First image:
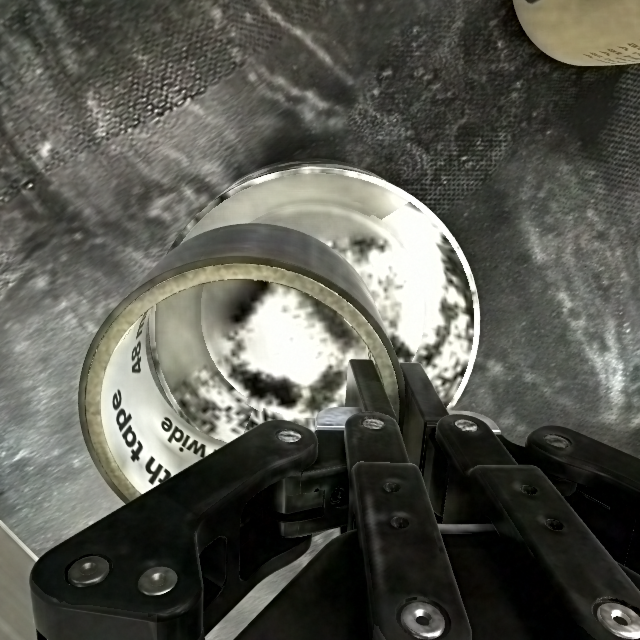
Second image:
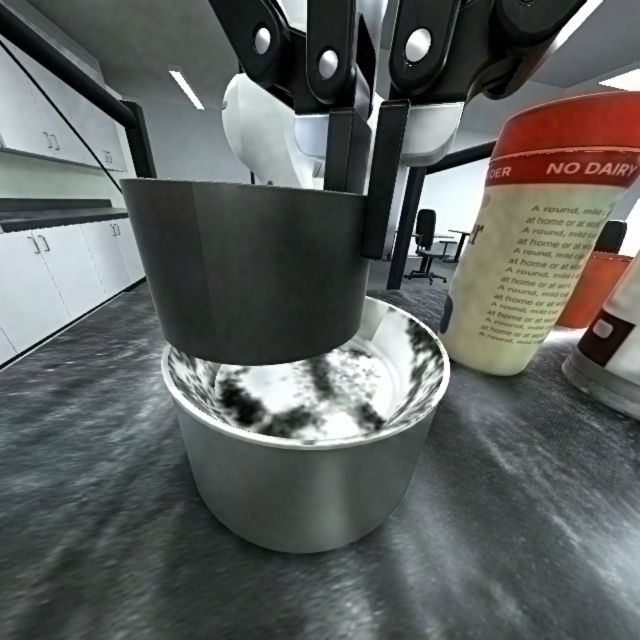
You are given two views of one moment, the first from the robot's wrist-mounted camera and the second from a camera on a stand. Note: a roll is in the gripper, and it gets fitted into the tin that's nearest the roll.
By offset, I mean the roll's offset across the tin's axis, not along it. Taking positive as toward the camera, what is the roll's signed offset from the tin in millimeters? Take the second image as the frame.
-8.1 mm

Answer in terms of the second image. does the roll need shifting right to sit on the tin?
yes

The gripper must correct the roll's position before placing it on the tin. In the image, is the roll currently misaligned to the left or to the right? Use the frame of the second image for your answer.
To the left
